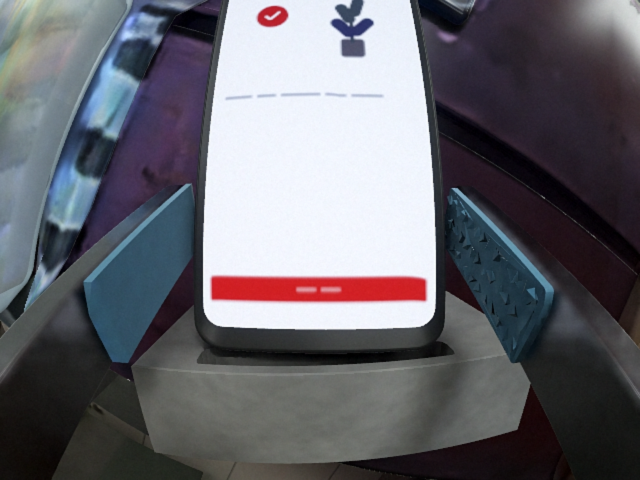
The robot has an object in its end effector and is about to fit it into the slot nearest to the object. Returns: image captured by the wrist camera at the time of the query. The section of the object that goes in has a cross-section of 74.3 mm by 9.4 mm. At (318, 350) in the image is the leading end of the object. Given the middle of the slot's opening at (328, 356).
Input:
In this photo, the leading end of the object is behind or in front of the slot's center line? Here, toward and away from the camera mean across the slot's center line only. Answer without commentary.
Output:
Behind

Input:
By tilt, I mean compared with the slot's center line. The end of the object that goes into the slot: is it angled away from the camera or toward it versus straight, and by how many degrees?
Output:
Toward the camera, 9.7°

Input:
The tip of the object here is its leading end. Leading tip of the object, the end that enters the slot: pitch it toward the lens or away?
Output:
Away

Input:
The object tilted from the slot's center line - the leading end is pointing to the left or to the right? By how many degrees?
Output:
Left, 0.2°

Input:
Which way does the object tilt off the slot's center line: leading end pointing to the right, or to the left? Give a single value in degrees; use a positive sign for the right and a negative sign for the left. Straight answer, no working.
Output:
-0.2

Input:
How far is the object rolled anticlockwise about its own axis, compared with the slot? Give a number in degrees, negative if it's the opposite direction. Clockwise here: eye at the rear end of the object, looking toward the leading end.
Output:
-4.1

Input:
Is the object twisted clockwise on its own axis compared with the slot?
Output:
Yes
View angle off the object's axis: 74.3°
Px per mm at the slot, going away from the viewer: 1.5
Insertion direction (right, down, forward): [0.01, 0.99, 0.11]

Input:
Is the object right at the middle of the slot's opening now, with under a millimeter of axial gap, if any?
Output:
Yes
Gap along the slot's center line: 1 mm
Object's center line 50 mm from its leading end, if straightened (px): (317, 176)
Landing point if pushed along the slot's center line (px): (319, 353)
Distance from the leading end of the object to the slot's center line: 3 mm
